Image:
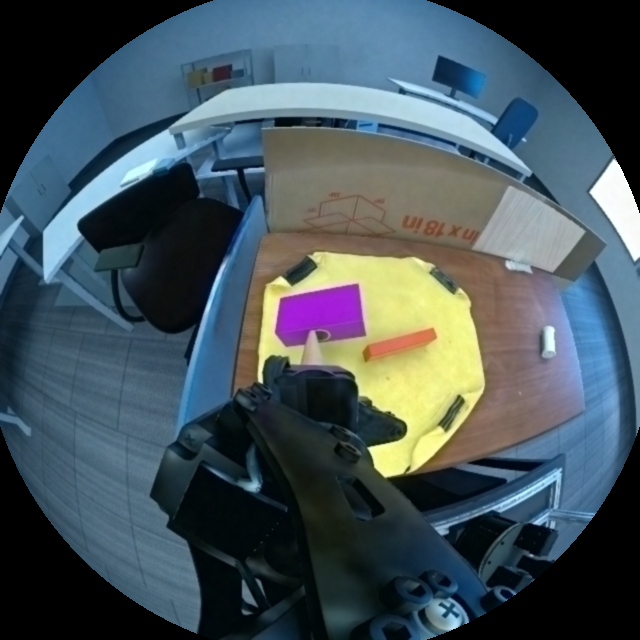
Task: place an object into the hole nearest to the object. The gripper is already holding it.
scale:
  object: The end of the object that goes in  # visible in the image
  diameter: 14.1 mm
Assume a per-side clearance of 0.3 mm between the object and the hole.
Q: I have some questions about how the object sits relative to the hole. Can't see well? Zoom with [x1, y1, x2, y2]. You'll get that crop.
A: [250, 310, 350, 410]
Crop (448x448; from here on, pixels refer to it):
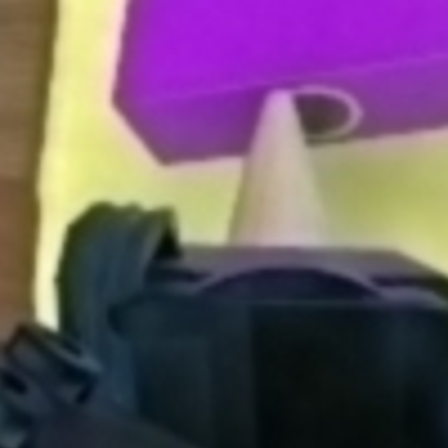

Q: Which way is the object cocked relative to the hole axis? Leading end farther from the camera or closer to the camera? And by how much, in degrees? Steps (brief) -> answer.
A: Leading end at (279, 91)
20 mm back along its center line: (276, 192)
If it were straight, that would be at (275, 185)
The difference has a component of 8.3 px farther from the camera
At about 2.67 px/mm, that's 8.3 / 2.67 = 3.1 mm
Its rear end leans asin(3.1 / 20) = 9° that way, so its leading end points closer to the camera
So: 9 deg closer

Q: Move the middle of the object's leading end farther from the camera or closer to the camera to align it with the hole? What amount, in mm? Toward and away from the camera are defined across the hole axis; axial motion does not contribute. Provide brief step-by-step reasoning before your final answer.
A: Leading end at (279, 91), hole at (314, 114)
Gap along the axis ≈ 0.2 mm
Pushed straight in, it lands at (279, 90)
Its miss has a component of 22.9 px closer to the camera
Scale that way ≈ 2.88 px/mm
Offset = 22.9 / 2.88 = 8.0 mm
So: 8.0 mm farther

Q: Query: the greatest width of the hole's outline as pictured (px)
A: 76

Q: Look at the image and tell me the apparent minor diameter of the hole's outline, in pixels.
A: 41

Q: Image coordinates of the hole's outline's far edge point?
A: (313, 134)

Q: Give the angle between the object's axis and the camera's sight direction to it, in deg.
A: 65

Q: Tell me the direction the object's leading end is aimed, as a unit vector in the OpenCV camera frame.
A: [0.02, -0.89, 0.46]

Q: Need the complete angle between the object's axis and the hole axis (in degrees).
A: 9

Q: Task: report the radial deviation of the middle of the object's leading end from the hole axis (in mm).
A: 10.4
